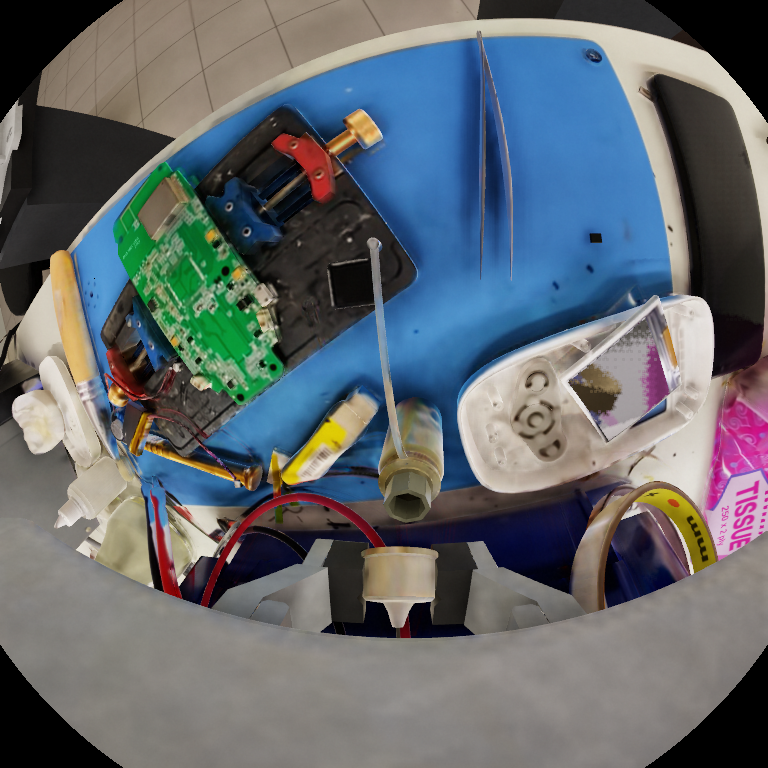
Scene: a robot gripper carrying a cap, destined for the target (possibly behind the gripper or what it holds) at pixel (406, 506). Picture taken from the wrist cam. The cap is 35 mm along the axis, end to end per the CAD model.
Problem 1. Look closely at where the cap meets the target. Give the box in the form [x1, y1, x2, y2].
[290, 450, 510, 670]
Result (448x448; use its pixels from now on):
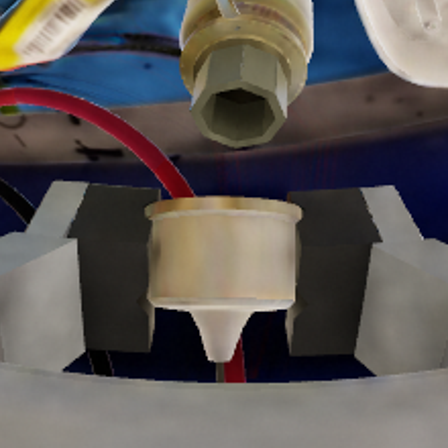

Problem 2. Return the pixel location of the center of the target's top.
(237, 115)

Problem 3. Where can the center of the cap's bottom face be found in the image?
(223, 213)

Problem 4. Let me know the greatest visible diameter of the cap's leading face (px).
157 px

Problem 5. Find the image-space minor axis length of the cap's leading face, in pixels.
29 px

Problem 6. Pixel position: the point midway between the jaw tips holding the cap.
(222, 227)

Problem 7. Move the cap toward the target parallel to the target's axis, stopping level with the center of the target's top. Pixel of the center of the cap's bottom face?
(234, 124)

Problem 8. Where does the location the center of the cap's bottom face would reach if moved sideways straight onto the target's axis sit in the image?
(226, 204)

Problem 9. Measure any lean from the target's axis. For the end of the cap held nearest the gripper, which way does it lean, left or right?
right

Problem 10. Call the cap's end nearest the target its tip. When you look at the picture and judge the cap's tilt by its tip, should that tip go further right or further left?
The tip should go further right.

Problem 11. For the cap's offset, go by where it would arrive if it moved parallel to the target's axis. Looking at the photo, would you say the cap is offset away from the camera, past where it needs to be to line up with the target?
Yes

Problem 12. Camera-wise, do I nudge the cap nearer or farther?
nearer

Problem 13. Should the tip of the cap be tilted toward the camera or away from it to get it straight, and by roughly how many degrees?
Away from the camera, 26.2°

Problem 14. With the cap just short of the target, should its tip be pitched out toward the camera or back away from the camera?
Back away from the camera
